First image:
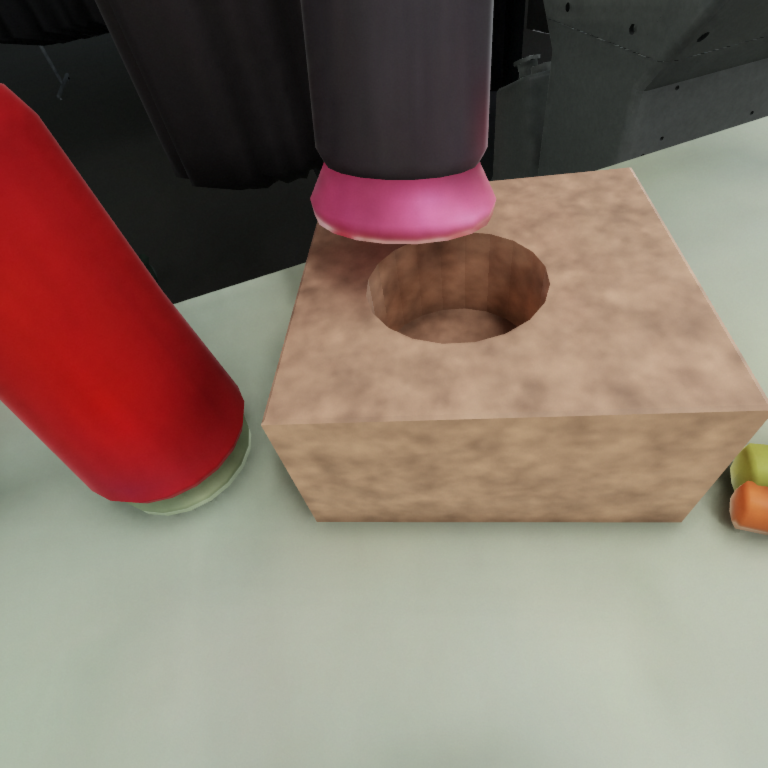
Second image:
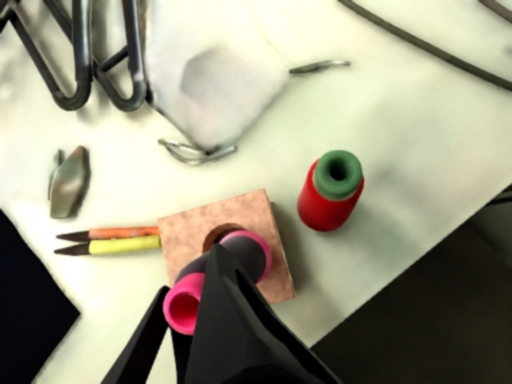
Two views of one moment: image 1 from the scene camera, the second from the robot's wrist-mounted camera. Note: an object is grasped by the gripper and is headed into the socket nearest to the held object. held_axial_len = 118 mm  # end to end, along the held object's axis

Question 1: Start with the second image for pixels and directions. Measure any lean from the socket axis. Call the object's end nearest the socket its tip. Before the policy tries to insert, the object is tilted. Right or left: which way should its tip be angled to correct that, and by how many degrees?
Left, 3 degrees
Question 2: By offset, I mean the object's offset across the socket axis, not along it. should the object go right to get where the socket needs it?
no
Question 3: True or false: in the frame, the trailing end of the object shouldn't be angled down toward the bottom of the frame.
True
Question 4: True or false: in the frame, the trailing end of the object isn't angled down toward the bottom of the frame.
False
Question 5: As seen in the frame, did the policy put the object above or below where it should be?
Below
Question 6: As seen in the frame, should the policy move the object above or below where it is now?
Above
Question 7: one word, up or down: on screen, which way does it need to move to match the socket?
up
